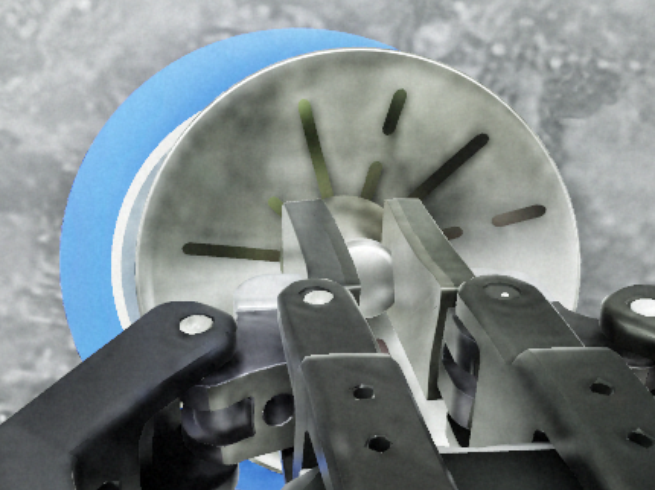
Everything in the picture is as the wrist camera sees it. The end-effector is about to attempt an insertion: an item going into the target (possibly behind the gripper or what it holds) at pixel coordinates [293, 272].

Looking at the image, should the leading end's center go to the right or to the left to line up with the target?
Left
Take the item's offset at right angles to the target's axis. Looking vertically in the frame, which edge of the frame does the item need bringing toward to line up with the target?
The bottom edge
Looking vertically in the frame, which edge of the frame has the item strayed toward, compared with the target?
The top edge
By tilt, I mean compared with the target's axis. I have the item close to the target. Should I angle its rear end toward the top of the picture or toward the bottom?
Bottom
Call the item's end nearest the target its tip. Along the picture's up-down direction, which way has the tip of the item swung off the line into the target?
Downward
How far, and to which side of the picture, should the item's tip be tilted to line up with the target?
5° to the right
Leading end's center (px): (341, 258)
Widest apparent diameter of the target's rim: 353 px
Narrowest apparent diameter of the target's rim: 342 px
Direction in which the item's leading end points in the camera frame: [0.02, -0.06, 1.00]
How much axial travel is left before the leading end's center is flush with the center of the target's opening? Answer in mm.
Can't tell exactly from nearly end-on: about 0 to 10 mm. A side view would help.
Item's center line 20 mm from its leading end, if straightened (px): (348, 279)
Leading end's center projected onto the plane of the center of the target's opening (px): (340, 254)
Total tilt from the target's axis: 6 degrees
